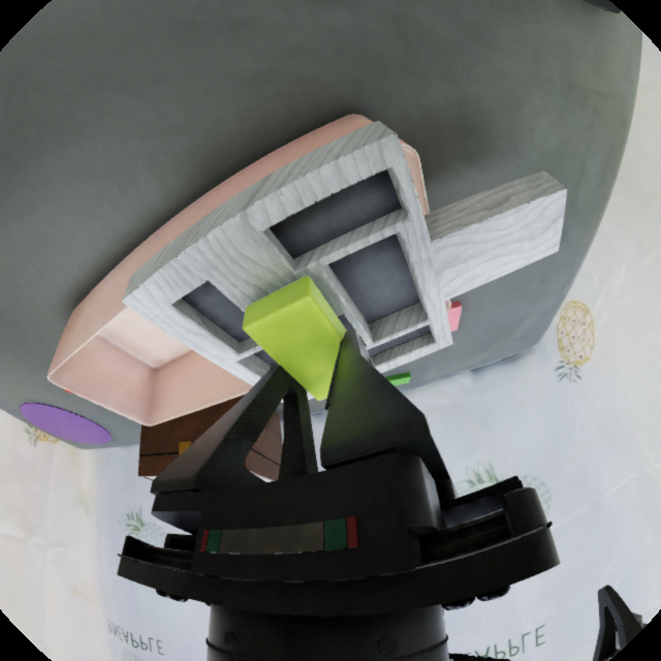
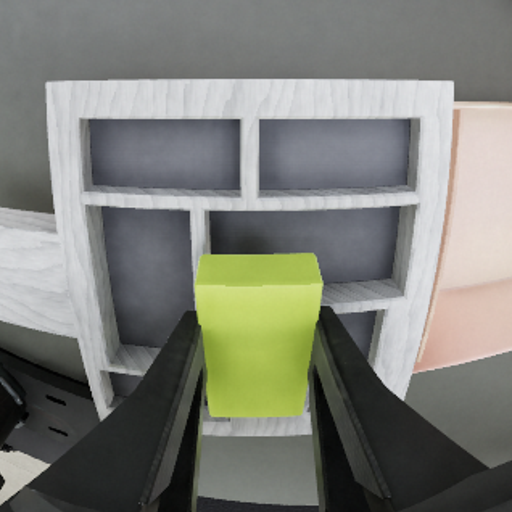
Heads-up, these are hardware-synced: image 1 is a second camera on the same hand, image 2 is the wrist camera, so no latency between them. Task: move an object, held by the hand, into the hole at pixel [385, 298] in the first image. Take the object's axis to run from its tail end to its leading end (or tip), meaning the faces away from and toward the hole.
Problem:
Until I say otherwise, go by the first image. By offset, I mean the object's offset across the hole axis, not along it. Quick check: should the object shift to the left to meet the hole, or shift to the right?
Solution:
It should shift to the right.
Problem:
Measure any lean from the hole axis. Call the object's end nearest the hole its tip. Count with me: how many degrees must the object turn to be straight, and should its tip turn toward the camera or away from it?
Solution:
9.1 degrees, toward the camera.
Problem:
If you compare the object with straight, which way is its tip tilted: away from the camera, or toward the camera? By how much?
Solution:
Away from the camera, 9.1 degrees
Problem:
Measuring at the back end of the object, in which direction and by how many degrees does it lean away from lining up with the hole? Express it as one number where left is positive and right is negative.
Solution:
+2.5°
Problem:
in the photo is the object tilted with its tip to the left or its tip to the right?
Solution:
right
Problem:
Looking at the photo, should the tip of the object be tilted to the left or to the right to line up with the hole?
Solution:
To the left.
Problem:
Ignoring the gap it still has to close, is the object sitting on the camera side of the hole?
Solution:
No
